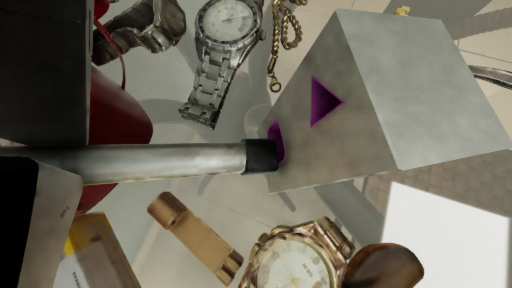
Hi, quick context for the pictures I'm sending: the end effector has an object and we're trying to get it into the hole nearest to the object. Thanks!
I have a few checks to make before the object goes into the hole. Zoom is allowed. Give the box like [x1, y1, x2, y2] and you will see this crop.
[150, 80, 350, 280]
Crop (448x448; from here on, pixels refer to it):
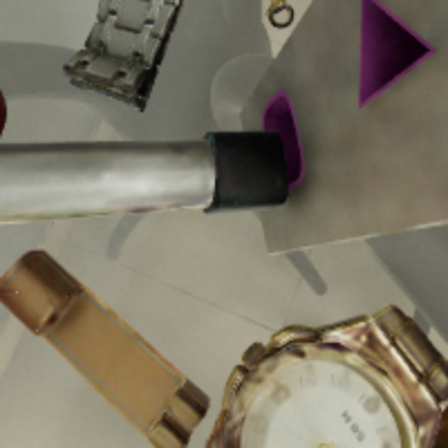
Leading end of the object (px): (275, 170)
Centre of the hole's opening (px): (281, 142)
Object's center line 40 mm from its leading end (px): (54, 181)

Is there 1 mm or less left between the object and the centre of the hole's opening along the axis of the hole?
Yes
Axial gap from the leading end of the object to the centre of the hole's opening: 0.5 mm
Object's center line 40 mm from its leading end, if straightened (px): (57, 200)
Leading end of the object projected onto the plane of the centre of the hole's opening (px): (277, 170)
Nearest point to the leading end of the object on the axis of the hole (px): (278, 142)

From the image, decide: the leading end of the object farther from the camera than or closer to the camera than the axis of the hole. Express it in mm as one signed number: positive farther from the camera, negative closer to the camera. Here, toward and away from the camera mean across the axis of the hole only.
3.9

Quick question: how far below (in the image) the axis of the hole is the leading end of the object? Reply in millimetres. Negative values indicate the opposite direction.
5.2

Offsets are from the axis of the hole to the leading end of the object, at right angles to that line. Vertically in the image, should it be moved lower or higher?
Higher

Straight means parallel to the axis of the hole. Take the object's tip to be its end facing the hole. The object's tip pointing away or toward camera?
away

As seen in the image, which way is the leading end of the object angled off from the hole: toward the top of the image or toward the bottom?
bottom

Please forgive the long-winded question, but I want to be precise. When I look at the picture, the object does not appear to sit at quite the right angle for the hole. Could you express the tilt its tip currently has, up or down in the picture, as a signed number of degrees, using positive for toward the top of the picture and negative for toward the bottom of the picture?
-5°
